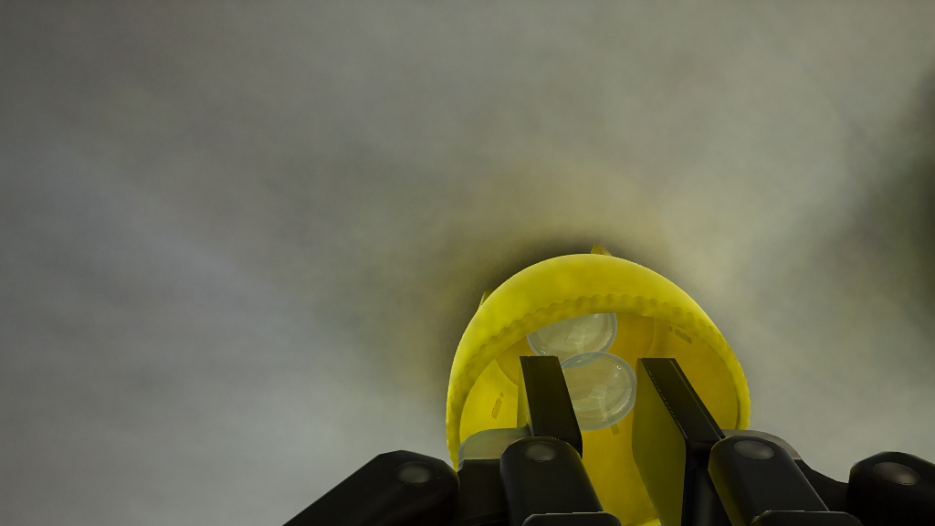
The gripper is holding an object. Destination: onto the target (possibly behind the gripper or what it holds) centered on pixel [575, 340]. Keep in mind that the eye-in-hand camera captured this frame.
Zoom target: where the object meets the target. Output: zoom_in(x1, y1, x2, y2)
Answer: zoom_in(510, 290, 680, 460)
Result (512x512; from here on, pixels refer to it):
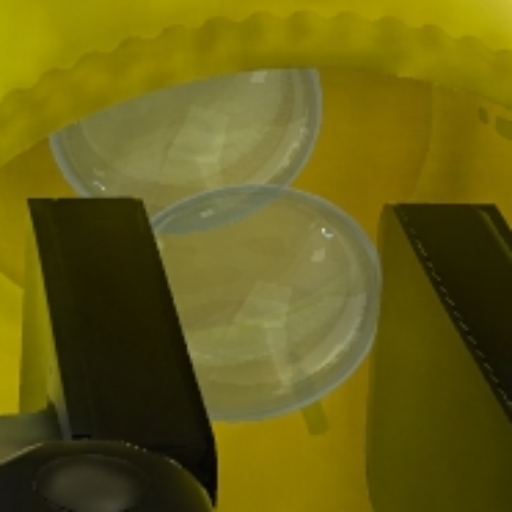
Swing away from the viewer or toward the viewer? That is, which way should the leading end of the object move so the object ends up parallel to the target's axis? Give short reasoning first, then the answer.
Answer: Leading end at (236,276)
10 mm back along its center line: (258,389)
If it were straight, that would be at (263,371)
The difference has a component of 18.4 px away from the viewer
At about 12.17 px/mm, that's 18.4 / 12.17 = 1.5 mm
Its rear end leans asin(1.5 / 10) = 9° that way, so its leading end points toward the viewer
Answer: away
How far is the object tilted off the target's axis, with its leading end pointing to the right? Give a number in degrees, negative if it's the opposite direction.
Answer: 4
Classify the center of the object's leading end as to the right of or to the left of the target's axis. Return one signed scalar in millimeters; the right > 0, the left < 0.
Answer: 0.4
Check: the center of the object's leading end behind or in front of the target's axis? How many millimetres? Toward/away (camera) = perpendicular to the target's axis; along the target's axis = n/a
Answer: behind, 2.5 mm
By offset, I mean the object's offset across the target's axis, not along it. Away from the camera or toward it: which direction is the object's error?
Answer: Away from the camera.
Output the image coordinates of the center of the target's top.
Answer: (195,151)
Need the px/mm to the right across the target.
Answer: 14.2
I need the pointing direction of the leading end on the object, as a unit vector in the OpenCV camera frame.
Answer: [-0.02, -0.62, 0.79]
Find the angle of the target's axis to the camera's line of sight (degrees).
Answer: 35°
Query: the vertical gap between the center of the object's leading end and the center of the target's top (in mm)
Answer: 11.7 mm
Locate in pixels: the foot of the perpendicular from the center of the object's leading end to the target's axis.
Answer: (222,249)
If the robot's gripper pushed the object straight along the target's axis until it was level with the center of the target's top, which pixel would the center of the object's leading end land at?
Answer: (209,177)
